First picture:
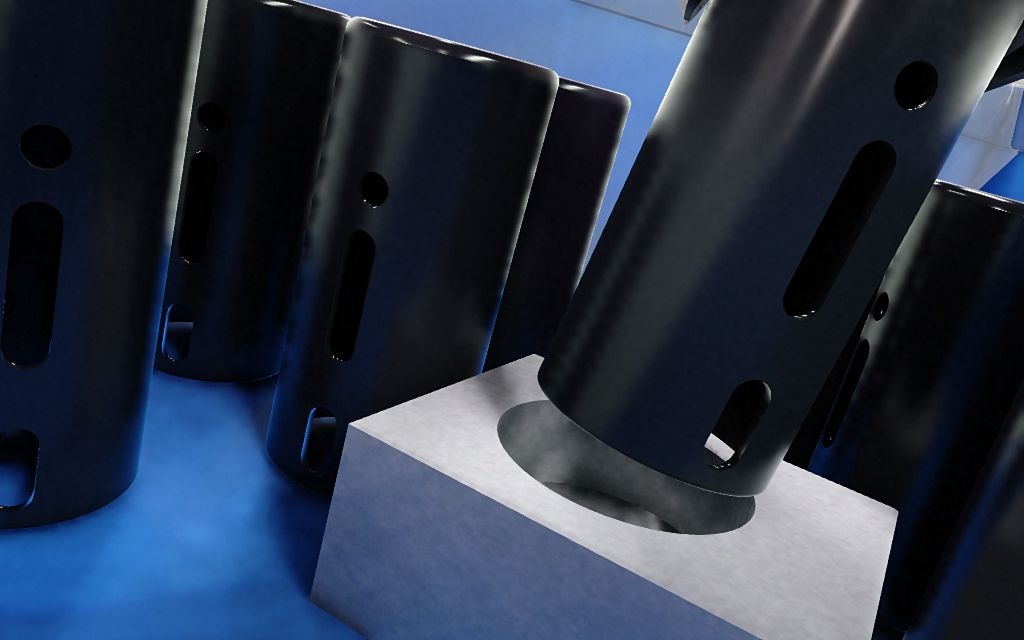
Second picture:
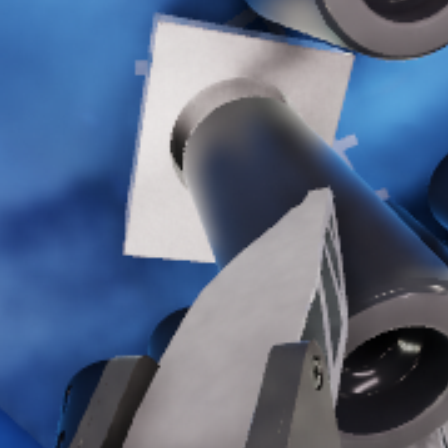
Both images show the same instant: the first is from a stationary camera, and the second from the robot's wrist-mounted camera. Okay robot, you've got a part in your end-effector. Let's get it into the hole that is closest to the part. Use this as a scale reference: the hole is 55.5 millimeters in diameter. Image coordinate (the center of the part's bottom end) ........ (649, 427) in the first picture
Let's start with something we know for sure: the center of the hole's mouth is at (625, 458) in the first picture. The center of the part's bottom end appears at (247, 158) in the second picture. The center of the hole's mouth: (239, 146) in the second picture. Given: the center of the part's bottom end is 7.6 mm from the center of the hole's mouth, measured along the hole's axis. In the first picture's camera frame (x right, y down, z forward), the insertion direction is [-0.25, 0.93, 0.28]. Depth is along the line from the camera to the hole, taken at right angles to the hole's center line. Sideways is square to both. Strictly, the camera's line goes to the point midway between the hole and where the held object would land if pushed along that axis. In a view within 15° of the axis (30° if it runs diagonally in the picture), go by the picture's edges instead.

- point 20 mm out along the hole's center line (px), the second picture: (248, 162)
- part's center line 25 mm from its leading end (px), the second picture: (267, 189)
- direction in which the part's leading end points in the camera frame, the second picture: [-0.24, -0.43, 0.87]
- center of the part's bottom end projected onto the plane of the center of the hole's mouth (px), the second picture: (244, 152)
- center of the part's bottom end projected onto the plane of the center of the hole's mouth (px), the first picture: (638, 459)
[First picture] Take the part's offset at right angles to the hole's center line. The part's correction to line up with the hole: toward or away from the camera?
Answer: Toward
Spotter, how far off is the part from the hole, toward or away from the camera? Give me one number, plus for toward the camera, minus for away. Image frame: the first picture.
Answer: -2 mm
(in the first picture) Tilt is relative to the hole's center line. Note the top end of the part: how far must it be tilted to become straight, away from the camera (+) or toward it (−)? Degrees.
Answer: -5°
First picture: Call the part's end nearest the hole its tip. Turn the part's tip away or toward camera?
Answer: away
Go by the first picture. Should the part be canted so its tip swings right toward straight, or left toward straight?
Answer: Right
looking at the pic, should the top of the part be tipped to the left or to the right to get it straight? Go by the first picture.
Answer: left
